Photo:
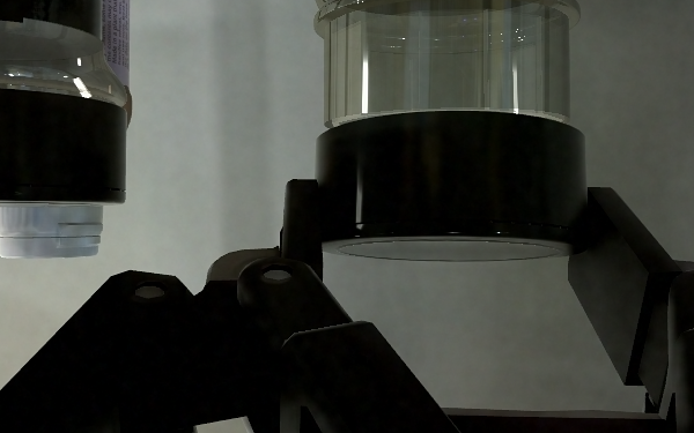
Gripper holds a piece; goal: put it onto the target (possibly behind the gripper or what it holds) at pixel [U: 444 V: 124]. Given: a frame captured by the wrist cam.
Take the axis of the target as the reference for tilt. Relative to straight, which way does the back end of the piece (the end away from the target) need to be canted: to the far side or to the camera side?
Far side

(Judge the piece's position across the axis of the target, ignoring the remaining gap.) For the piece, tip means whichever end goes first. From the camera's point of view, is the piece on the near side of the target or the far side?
The near side.

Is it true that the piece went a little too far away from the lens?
No

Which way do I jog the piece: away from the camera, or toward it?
away
